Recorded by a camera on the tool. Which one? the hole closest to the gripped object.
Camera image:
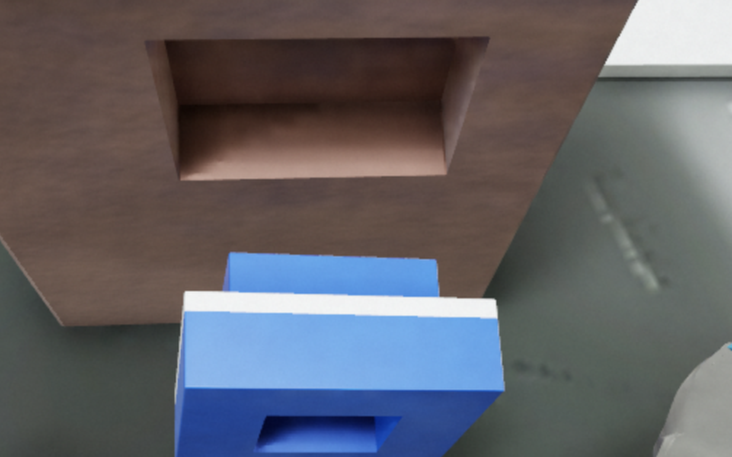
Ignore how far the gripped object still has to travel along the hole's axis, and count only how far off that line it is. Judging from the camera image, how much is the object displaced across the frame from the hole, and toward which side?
0.7 mm toward the left

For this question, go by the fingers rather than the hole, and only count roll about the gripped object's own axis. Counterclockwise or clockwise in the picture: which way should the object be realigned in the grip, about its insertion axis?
counterclockwise

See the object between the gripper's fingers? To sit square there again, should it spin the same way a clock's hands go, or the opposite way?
It should spin the opposite way to a clock's hands, by 9°.

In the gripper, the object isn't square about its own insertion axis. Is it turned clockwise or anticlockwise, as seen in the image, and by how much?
clockwise, 9°

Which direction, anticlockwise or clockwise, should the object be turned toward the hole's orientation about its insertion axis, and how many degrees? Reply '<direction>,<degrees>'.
anticlockwise,7

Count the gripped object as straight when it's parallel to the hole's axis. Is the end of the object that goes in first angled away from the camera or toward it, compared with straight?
away

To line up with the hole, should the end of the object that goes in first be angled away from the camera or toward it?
toward

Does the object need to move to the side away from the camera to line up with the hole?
No
